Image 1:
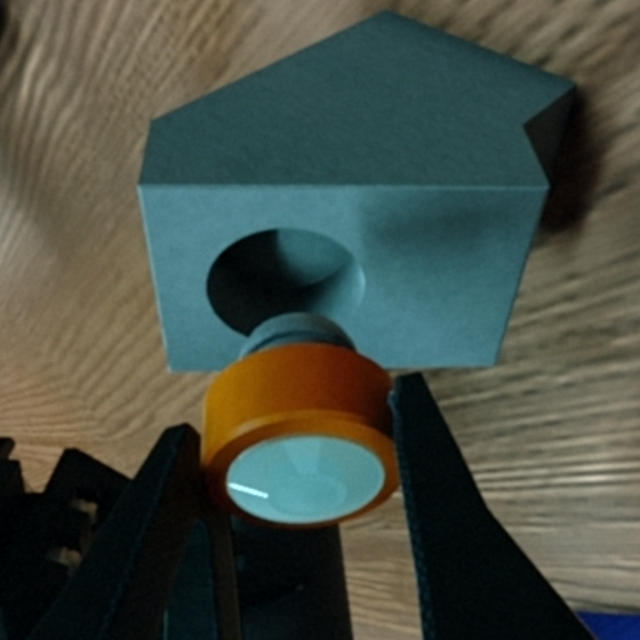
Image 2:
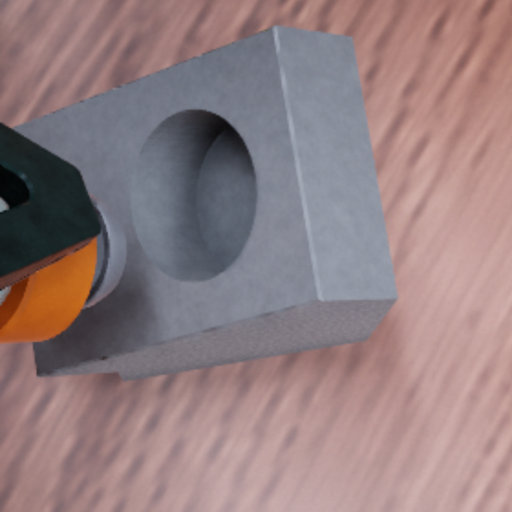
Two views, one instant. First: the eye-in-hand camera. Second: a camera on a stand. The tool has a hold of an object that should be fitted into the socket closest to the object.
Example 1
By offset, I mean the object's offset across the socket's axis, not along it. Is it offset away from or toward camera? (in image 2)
Toward
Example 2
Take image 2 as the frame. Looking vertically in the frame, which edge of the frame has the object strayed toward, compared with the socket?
The bottom edge
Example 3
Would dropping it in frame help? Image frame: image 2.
No
